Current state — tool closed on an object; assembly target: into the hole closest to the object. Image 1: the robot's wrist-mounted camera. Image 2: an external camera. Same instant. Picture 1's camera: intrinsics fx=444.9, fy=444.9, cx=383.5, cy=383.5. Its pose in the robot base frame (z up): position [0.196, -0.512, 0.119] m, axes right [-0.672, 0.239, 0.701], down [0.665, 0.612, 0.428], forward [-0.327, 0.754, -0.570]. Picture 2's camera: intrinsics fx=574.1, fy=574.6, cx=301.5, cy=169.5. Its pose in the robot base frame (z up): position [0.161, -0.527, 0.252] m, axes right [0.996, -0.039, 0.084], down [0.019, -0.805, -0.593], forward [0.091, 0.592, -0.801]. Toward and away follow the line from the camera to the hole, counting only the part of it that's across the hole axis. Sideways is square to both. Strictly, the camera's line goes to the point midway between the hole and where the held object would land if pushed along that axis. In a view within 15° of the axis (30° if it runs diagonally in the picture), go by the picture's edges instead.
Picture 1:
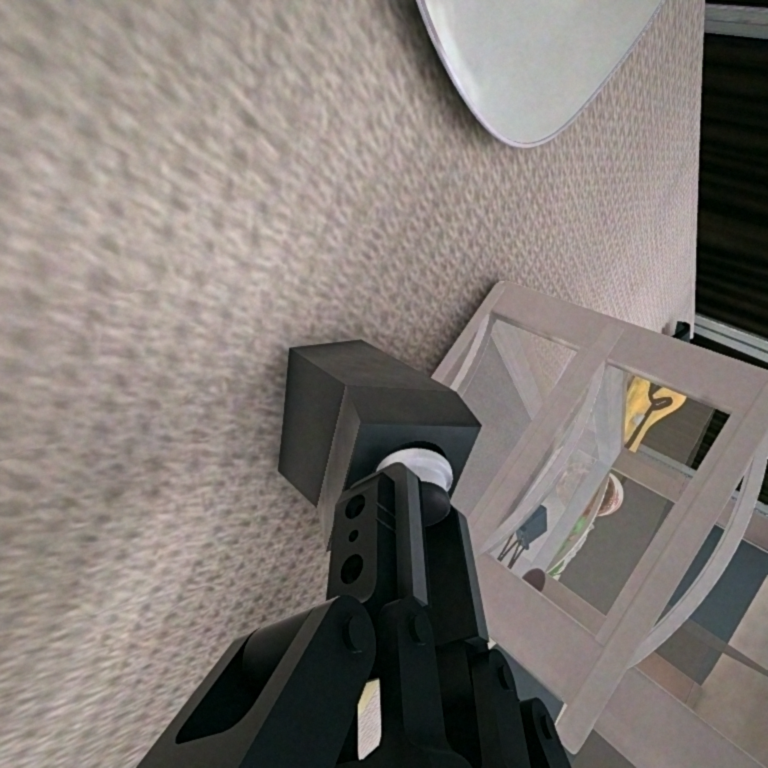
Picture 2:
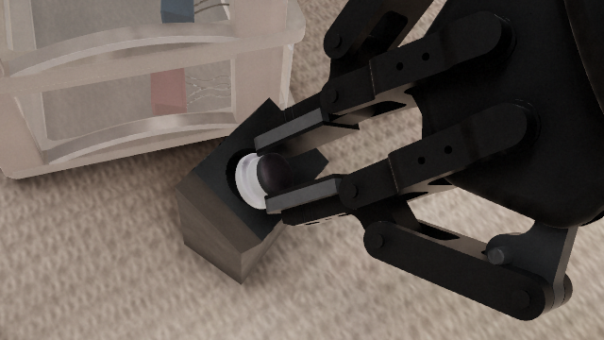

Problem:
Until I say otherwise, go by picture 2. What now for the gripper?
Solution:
Swing the object's rear end 11° toward the top of the picture and 12° to the near side, pivoting on its leading end. Shift the object 2 mm toward the top of the picture and 4 mm to the far side. Then push it straight in.
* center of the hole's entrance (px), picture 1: (409, 472)
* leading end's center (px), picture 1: (413, 472)
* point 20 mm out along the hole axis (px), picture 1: (432, 521)
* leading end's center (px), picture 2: (255, 182)
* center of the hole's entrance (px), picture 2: (254, 176)
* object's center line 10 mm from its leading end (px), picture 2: (272, 175)
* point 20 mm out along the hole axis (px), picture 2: (276, 160)
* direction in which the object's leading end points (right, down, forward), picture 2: [-0.73, 0.27, 0.63]
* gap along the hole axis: 4 mm
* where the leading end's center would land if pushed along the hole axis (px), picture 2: (250, 185)
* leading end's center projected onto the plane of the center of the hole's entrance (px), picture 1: (408, 462)

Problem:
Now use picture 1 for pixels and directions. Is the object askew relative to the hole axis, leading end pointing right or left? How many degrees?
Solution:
17° right

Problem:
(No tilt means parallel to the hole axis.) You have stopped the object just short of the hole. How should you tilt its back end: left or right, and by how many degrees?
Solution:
Right, 17°
